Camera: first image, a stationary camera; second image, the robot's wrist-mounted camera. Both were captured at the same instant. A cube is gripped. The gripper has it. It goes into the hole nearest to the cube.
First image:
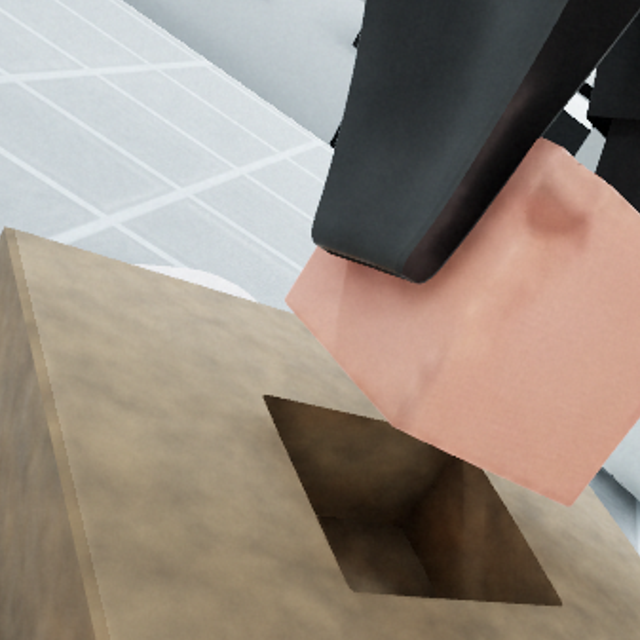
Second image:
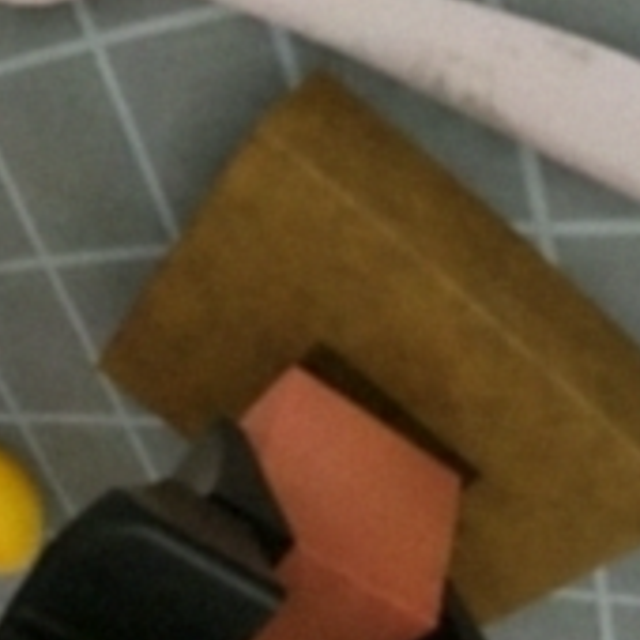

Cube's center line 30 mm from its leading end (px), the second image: (289, 605)

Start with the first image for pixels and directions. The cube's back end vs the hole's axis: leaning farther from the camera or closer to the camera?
Farther

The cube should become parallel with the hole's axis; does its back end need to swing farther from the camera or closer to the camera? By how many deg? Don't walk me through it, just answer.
Closer, 14°
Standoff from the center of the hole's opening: 12.7 mm
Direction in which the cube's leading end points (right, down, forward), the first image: [-0.58, 0.79, 0.19]
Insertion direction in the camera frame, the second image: [0.42, -0.69, 0.59]
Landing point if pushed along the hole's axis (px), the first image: (384, 474)
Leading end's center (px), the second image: (319, 476)
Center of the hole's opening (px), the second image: (348, 454)

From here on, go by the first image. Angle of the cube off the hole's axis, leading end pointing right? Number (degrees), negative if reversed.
0

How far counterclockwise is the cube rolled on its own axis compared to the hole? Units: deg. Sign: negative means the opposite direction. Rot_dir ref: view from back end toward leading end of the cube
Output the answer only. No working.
-2

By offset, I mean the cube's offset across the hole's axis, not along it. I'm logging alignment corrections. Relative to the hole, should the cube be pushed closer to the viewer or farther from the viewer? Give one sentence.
It should be pushed closer to the viewer.
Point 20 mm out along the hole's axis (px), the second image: (306, 528)
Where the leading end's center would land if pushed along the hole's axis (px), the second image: (347, 430)
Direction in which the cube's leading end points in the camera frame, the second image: [0.19, -0.71, 0.68]
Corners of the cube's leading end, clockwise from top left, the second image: (292, 361), (462, 476), (342, 571), (185, 476)
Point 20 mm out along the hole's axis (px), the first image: (493, 395)
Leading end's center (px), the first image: (429, 407)
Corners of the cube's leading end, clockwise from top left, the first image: (278, 299), (455, 394), (577, 514), (391, 428)
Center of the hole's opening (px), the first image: (417, 501)

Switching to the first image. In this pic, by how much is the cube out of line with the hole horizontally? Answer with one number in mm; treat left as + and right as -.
+6.1 mm

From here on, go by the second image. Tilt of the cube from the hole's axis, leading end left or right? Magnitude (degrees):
Left, 12°

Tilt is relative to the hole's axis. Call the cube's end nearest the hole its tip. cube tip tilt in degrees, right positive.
-12
